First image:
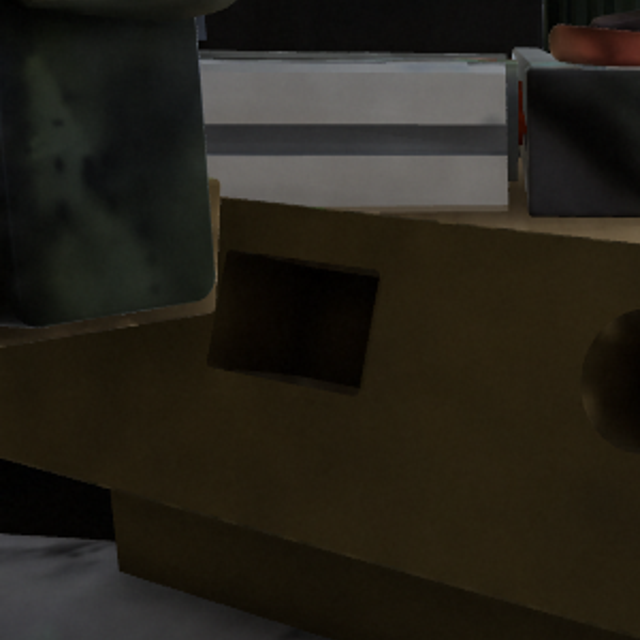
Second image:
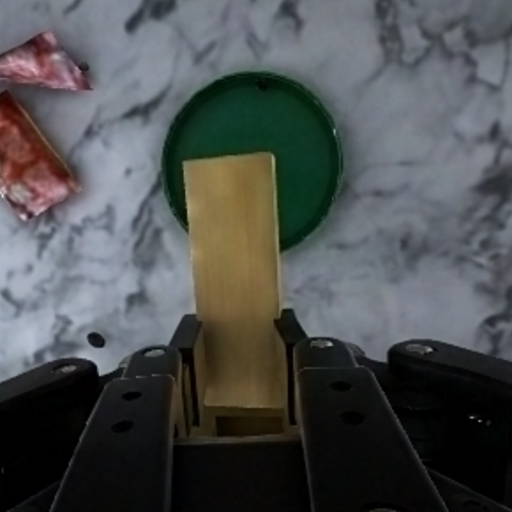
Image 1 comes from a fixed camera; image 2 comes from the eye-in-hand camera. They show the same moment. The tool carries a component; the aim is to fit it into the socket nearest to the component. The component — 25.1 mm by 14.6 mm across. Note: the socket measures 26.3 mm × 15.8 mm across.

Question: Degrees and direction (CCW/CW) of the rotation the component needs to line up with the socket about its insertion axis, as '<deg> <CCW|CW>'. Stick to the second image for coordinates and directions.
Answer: 5 CCW
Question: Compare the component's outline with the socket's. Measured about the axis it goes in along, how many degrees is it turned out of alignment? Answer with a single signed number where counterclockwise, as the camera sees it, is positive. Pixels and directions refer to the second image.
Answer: -5 degrees
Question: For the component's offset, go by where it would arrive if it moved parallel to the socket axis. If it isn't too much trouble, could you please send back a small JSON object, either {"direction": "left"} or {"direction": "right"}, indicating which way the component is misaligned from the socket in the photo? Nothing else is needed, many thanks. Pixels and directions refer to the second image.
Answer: {"direction": "right"}
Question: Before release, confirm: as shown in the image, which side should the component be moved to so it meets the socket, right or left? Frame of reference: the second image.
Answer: Left
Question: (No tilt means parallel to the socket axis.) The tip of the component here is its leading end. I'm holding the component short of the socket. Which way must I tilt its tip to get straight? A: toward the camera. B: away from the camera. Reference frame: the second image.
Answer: B
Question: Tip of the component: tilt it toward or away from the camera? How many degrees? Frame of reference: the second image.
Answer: Away, 14°
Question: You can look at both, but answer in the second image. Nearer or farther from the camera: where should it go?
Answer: farther
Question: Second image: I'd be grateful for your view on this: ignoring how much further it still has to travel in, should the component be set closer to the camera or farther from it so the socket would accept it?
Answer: farther
